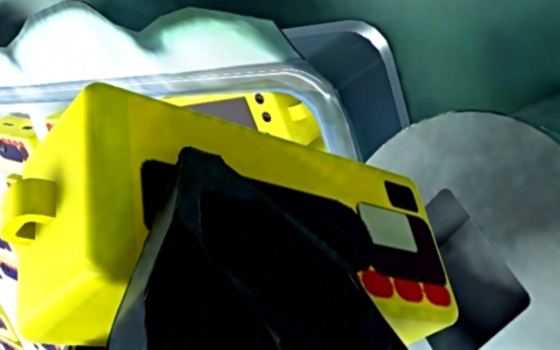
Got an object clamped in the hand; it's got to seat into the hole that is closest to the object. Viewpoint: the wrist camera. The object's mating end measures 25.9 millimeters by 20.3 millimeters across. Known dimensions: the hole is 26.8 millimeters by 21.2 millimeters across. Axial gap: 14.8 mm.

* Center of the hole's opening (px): (447, 276)
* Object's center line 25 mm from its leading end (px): (283, 249)
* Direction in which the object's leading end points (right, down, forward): [0.77, 0.25, 0.59]
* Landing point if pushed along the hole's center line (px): (446, 276)
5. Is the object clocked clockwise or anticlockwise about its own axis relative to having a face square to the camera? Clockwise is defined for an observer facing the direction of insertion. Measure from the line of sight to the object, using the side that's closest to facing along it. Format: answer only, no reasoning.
Anticlockwise
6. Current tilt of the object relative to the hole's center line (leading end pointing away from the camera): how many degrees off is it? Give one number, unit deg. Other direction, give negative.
-3
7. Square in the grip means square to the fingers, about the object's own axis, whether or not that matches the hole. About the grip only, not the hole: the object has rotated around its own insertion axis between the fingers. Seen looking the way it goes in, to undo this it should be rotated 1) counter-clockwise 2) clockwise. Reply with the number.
1
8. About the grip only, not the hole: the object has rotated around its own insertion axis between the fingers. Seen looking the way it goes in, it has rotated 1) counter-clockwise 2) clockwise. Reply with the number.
2
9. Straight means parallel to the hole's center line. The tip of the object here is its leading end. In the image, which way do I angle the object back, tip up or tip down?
Tip up
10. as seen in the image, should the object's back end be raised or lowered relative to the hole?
it should be lowered.
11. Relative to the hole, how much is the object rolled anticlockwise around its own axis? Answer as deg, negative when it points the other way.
-15
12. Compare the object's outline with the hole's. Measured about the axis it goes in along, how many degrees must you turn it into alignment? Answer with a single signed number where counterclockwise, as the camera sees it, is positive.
+15 degrees
